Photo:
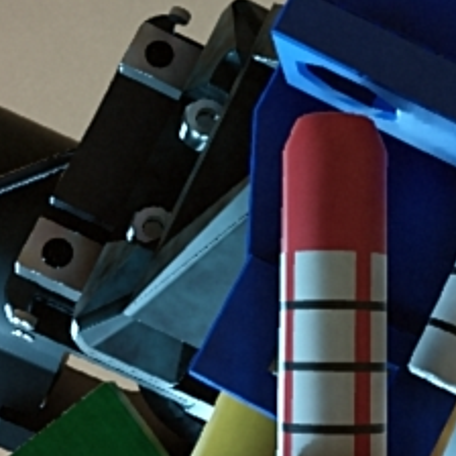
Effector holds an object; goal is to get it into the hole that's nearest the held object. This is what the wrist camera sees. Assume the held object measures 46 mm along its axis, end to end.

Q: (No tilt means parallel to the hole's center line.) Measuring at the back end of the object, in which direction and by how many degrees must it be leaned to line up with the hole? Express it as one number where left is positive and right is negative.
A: +26°
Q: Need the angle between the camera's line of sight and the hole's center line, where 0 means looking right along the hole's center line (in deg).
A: 78
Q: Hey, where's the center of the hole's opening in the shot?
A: (348, 91)
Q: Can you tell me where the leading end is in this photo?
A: (335, 118)
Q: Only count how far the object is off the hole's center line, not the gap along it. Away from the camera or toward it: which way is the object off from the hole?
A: toward
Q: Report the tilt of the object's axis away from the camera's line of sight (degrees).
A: 78
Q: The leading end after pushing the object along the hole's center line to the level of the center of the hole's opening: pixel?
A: (356, 77)
